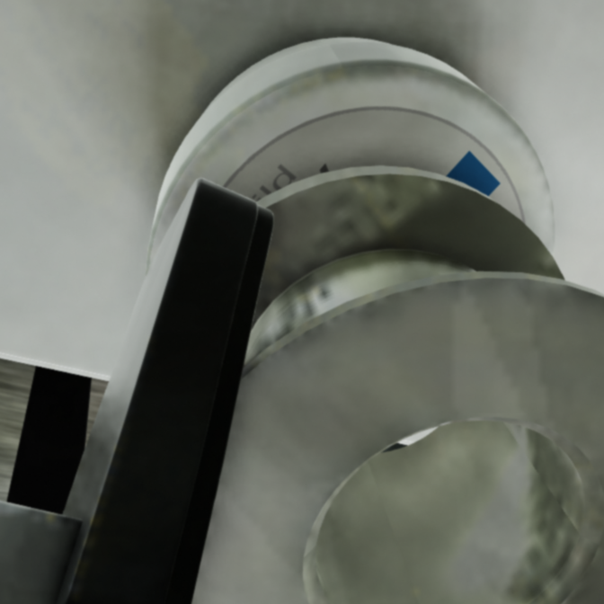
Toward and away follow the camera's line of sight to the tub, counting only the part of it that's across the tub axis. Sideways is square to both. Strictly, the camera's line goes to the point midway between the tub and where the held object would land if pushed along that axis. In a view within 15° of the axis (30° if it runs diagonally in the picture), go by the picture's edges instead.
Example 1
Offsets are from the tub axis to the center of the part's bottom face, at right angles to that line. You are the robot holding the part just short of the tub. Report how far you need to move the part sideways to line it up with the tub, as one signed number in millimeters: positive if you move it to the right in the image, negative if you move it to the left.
+4.7 mm

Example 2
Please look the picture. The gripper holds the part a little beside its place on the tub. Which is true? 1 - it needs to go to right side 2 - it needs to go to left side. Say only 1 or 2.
1

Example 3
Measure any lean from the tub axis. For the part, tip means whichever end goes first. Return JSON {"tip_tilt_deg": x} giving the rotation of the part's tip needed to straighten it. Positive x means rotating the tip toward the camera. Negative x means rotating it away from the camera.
{"tip_tilt_deg": 6}
